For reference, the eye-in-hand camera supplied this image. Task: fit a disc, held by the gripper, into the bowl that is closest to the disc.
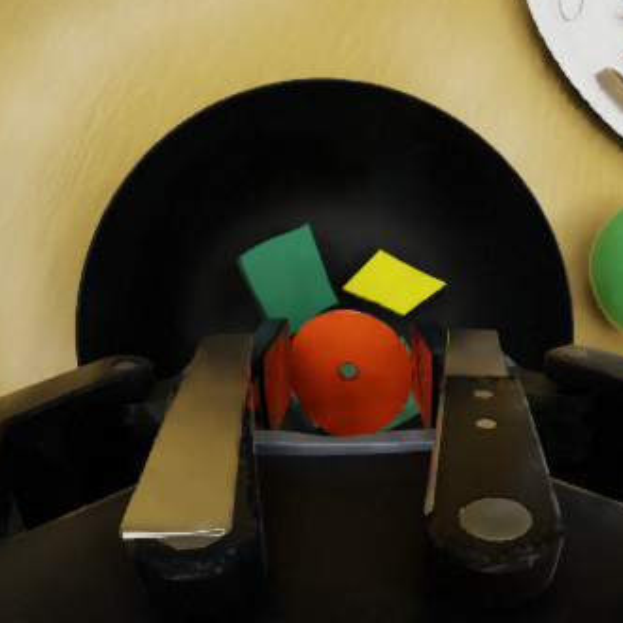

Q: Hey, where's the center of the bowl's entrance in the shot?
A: [350, 324]

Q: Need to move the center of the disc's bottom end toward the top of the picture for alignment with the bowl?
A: Yes

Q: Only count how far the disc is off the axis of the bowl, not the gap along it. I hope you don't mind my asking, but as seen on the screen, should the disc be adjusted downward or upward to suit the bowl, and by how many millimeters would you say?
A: Upward, 14.4 mm

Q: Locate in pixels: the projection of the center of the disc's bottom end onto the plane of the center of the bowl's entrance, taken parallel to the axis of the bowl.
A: [345, 371]

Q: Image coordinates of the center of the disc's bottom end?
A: [351, 372]

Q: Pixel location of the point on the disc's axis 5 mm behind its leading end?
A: [350, 377]

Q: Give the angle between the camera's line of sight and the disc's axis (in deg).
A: 18°

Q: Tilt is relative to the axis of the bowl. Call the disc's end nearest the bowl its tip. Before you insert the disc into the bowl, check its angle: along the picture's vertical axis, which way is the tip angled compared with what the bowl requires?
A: Up

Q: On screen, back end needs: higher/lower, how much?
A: Higher, 15°

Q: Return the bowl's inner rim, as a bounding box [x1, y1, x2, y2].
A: [81, 81, 568, 578]

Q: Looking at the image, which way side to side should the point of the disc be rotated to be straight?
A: Left

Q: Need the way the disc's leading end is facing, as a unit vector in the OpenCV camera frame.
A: [-0.03, -0.08, 1.00]

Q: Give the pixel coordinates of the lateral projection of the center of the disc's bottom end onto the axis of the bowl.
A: [355, 323]

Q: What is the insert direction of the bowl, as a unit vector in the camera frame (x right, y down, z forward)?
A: [-0.27, 0.18, 0.95]

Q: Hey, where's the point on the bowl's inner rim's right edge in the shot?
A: [570, 324]

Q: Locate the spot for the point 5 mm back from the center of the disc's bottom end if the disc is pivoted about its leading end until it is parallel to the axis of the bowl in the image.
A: [355, 373]

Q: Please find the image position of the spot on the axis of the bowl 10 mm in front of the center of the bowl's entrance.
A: [357, 322]

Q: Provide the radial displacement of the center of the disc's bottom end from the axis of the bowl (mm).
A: 14.4 mm

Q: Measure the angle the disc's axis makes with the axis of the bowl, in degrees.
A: 20°
